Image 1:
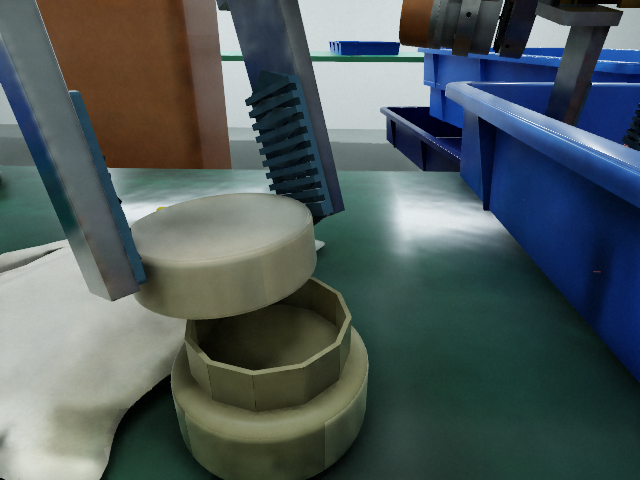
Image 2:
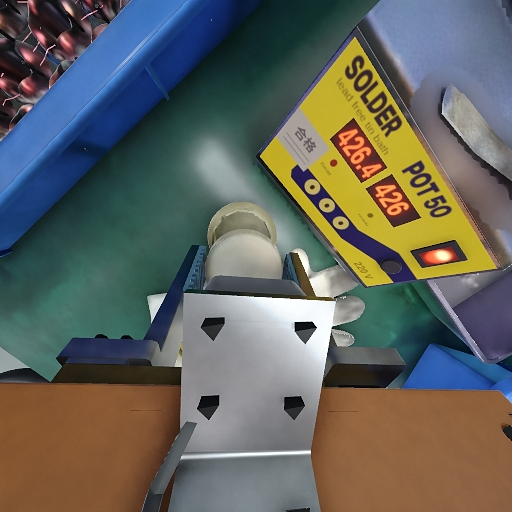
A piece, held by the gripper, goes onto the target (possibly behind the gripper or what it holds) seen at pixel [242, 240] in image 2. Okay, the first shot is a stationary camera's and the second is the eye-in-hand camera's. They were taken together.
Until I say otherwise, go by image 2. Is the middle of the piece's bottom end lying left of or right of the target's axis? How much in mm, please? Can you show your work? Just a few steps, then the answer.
Leading end at (244, 264), target at (242, 240)
Gap along the axis ≈ 8.7 mm
Pushed straight on, it lands at (244, 261)
Its miss has a component of 1.3 px right
Scale that way ≈ 1.31 px/mm
Offset = 1.3 / 1.31 = 1.0 mm
Answer: right, 1.0 mm
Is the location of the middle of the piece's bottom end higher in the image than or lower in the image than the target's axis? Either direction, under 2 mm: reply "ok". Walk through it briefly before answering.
Leading end at (244, 264), target at (242, 240)
Gap along the axis ≈ 8.7 mm
Pushed straight on, it lands at (244, 261)
Its miss has a component of 20.6 px down in the image
Scale that way ≈ 1.28 px/mm
Offset = 20.6 / 1.28 = 16.1 mm
Answer: lower
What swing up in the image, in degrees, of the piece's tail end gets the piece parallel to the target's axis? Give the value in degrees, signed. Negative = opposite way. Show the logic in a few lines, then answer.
Leading end at (244, 264)
10 mm back along its center line: (244, 269)
If it were straight, that would be at (244, 268)
The difference has a component of 1.1 px down in the image
At about 1.41 px/mm, that's 1.1 / 1.41 = 0.8 mm
Its tail end leans asin(0.8 / 10) = 5° that way, so its leading end points up in the image
Answer: 5
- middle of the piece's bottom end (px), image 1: (228, 269)
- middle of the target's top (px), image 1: (269, 313)
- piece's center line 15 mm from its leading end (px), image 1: (219, 221)
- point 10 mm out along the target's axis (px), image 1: (267, 283)
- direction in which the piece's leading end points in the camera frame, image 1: [0.06, 0.91, 0.41]
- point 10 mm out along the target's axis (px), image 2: (242, 242)
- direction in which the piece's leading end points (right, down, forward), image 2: [-0.07, -0.31, 0.95]
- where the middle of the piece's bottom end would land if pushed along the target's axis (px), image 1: (230, 293)
